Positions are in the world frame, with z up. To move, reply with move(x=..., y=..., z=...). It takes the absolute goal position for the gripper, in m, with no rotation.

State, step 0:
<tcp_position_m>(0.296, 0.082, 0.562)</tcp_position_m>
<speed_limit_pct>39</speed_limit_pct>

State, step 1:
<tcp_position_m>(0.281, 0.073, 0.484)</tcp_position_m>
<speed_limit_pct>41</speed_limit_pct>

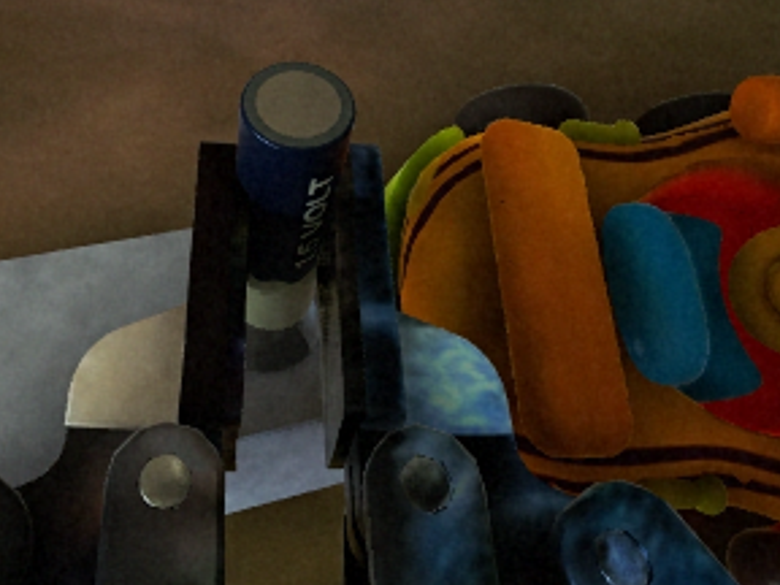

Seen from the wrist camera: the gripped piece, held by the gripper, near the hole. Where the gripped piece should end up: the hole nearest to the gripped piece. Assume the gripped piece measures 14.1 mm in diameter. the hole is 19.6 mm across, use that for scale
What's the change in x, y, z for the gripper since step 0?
(-0.015, -0.009, -0.078)

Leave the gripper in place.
move(x=0.281, y=0.073, z=0.484)
